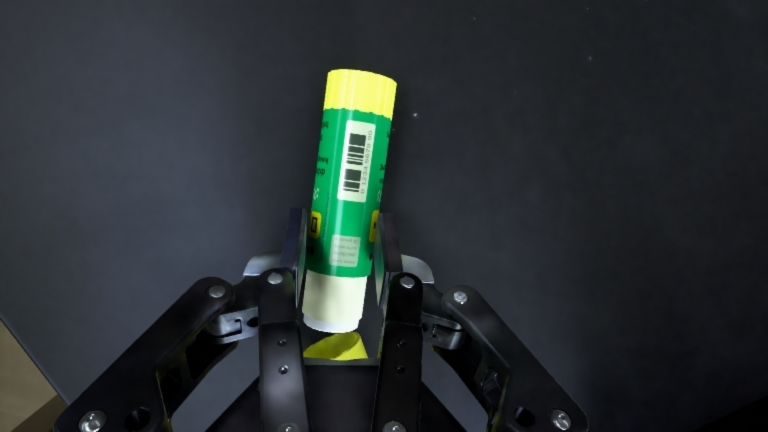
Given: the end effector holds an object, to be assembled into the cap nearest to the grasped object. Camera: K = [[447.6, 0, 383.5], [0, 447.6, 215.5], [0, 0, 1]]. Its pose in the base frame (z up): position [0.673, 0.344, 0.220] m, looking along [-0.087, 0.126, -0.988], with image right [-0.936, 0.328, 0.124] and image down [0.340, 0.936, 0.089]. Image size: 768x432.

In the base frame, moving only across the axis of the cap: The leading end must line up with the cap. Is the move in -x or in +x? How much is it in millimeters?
+x, 5 mm
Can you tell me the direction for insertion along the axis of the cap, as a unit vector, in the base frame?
[0.00, 1.00, 0.01]
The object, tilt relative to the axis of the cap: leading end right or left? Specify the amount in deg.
Left, 27°
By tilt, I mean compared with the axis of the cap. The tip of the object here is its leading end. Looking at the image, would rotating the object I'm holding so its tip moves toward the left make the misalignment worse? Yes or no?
Yes
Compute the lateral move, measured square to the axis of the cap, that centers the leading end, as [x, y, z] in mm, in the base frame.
[5.2, 0.0, -4.6]
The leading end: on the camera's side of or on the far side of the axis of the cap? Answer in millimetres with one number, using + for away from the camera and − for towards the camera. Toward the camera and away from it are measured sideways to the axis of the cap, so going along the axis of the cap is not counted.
-5
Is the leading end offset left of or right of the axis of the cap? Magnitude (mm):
Right, 5 mm
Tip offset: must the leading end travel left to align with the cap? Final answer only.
Yes
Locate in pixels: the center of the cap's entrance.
(328, 347)
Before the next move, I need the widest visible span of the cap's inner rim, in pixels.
61 px
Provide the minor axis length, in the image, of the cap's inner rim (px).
20 px
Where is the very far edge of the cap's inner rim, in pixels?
(325, 338)
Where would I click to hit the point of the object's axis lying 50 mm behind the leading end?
(344, 214)
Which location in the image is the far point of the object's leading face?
(327, 314)
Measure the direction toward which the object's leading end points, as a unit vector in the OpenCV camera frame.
[-0.14, 0.99, 0.07]
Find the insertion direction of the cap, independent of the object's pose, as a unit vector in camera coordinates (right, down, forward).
[0.33, 0.94, 0.12]
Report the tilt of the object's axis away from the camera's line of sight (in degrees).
72°
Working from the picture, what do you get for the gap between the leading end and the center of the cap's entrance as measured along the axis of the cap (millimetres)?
12 mm
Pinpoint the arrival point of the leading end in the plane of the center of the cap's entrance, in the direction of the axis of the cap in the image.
(339, 347)
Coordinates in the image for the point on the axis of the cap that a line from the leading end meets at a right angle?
(320, 324)
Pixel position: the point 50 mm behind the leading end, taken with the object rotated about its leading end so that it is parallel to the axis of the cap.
(291, 220)
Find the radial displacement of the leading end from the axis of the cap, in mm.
7 mm
